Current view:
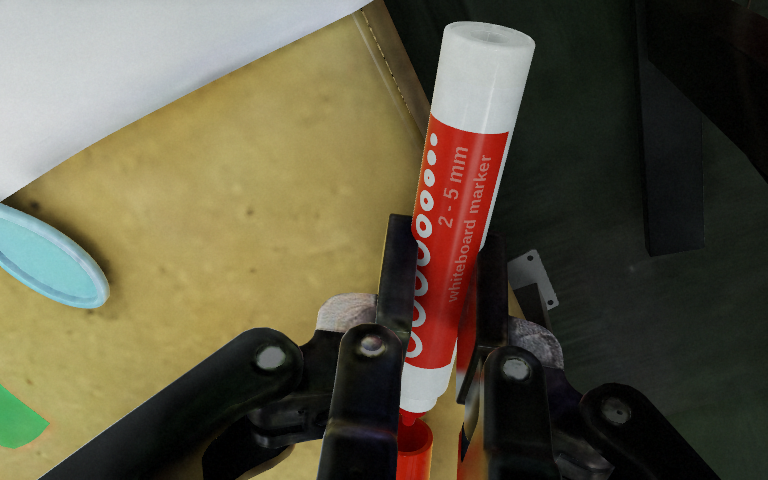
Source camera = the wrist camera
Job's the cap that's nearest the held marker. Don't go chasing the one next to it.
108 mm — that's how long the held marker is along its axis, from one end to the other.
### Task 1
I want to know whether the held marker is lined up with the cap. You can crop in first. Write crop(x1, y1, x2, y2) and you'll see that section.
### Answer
crop(300, 280, 500, 480)
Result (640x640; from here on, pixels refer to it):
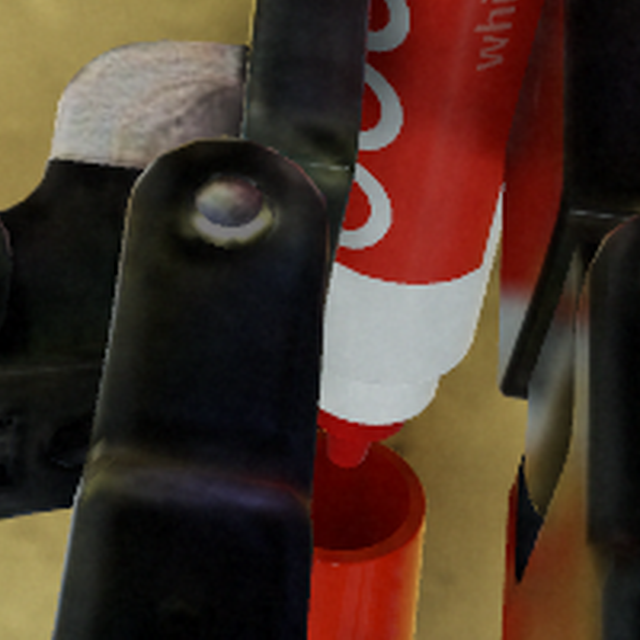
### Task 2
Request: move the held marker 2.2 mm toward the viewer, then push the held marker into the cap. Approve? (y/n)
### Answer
No. That move goes the wrong way. Tilt the held marker's back end 4° to the left, pivoting on its leading end. Move the held marker 2.2 mm away from the viewer. Then slide it straight in.
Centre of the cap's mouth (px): (334, 493)
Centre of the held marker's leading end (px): (345, 453)
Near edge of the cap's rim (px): (327, 550)
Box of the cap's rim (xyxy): [258, 439, 409, 551]
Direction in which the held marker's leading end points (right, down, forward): [-0.13, 0.85, 0.51]
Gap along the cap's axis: 6.9 mm
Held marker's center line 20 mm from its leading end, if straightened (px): (367, 273)
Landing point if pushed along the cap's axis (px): (338, 512)
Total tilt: 4°
